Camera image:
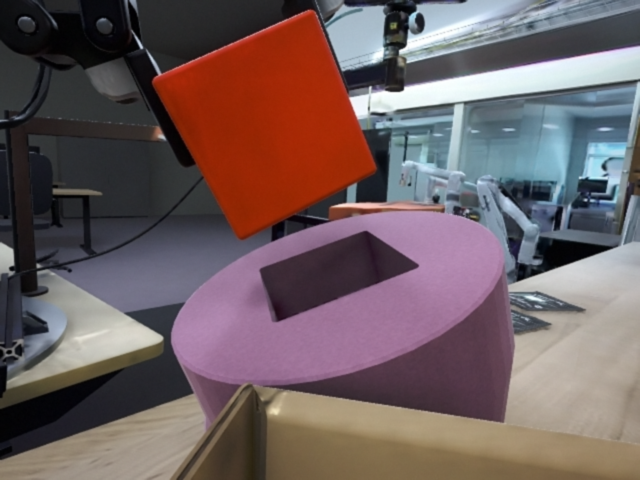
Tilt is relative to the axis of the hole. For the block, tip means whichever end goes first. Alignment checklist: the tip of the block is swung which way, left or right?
right

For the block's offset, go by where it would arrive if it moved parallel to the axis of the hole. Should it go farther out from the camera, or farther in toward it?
Farther in toward the camera, 7 mm.

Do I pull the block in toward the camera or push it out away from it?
Pull it in toward the camera, 7 mm.

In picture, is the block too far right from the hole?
No

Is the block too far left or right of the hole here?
left

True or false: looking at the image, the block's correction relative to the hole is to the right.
True
